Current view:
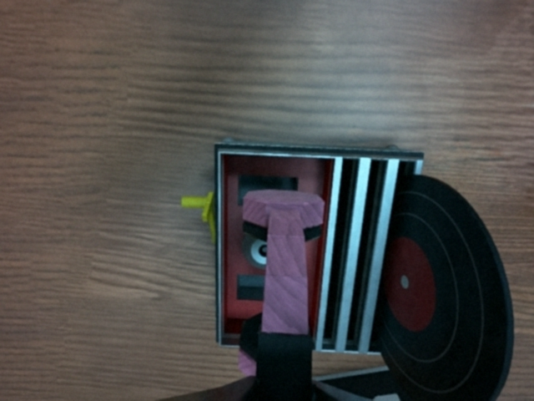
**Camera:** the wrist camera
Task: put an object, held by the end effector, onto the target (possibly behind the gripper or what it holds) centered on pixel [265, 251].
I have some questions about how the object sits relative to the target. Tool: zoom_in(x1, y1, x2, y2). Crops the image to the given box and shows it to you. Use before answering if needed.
zoom_in(120, 121, 400, 401)
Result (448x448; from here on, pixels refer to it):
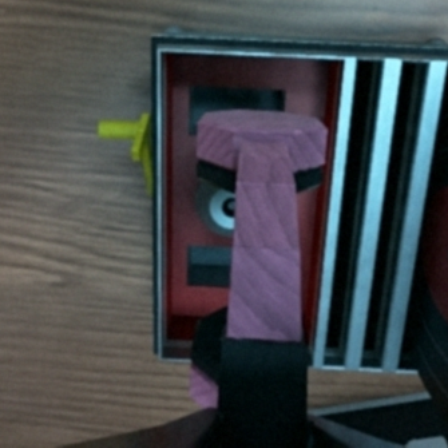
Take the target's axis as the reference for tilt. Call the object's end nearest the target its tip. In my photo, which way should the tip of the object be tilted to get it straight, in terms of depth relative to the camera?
Toward the camera
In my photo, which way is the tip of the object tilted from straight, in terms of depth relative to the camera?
Away from the camera
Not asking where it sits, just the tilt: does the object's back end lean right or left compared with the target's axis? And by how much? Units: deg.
1° left
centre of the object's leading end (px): (253, 234)
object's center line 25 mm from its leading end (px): (253, 262)
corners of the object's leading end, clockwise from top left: (234, 109), (286, 111), (270, 347), (223, 344)
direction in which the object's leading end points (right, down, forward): [0.03, -0.17, 0.98]
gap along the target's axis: 20.9 mm
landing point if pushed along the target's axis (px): (252, 212)
